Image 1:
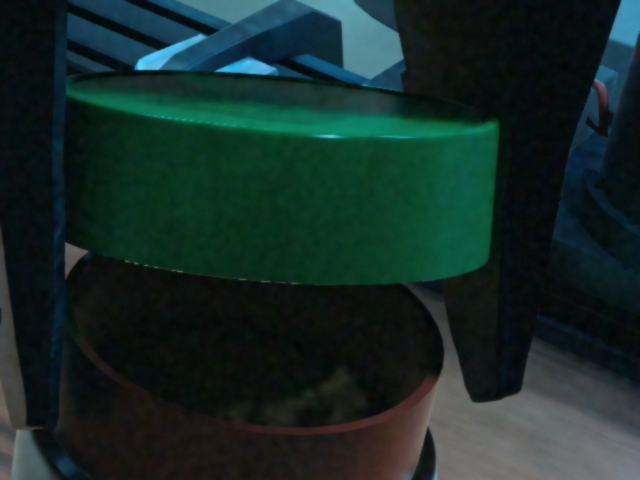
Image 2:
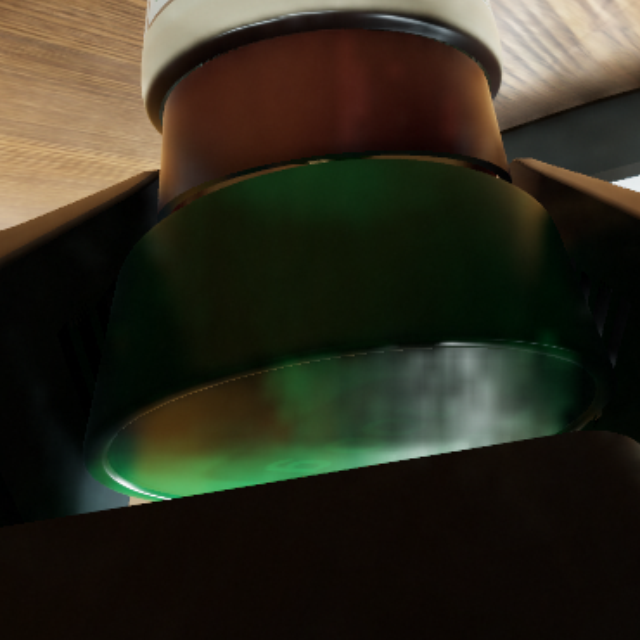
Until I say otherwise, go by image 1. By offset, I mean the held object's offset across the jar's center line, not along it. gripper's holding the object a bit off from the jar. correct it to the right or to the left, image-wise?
to the right
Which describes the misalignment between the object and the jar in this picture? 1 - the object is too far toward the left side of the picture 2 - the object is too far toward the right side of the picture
1
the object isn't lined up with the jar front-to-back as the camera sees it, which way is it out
back, away from the camera
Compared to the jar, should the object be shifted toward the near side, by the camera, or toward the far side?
Toward the near side, 2 mm.
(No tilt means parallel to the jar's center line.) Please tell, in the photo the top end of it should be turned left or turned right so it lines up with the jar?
right
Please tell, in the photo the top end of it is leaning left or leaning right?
left
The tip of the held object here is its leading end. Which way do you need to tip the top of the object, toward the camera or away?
toward
